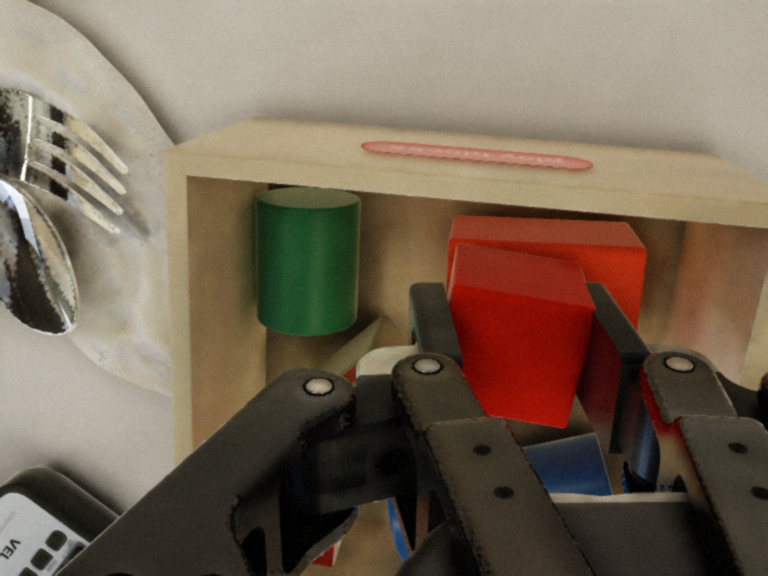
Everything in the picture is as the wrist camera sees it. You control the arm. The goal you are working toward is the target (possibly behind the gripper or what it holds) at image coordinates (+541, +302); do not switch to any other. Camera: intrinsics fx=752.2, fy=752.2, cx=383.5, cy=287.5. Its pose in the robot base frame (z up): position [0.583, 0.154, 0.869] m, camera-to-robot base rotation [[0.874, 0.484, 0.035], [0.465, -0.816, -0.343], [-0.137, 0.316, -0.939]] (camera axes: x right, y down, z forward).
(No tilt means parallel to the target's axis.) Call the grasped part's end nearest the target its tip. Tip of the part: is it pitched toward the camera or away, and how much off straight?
Toward, 3.2°
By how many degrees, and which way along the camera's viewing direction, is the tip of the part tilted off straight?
3.2° toward the camera
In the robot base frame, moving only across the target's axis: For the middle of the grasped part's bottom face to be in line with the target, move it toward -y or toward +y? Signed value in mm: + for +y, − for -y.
+4.8
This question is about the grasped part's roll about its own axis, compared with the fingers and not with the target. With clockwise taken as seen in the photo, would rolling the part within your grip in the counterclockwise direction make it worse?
No
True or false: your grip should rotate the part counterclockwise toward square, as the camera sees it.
True
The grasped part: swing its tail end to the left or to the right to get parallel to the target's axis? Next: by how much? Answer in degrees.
left, 0.7 degrees
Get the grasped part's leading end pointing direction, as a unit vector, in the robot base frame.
[-0.04, 0.04, -1.00]
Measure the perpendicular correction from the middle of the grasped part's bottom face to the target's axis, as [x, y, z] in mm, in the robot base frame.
[7.1, 4.8, 0.0]
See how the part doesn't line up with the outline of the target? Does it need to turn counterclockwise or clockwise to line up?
counterclockwise
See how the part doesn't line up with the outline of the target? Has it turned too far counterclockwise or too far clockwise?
clockwise
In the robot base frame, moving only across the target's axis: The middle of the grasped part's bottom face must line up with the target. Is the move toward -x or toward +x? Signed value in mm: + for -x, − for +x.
-7.1
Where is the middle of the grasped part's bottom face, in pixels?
(506, 306)
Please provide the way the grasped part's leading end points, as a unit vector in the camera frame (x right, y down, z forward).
[0.12, -0.37, 0.92]
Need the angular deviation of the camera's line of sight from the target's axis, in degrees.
19.8 degrees
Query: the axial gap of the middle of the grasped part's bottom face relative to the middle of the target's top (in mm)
1.6 mm
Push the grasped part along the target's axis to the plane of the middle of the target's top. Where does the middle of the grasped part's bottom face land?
(506, 304)
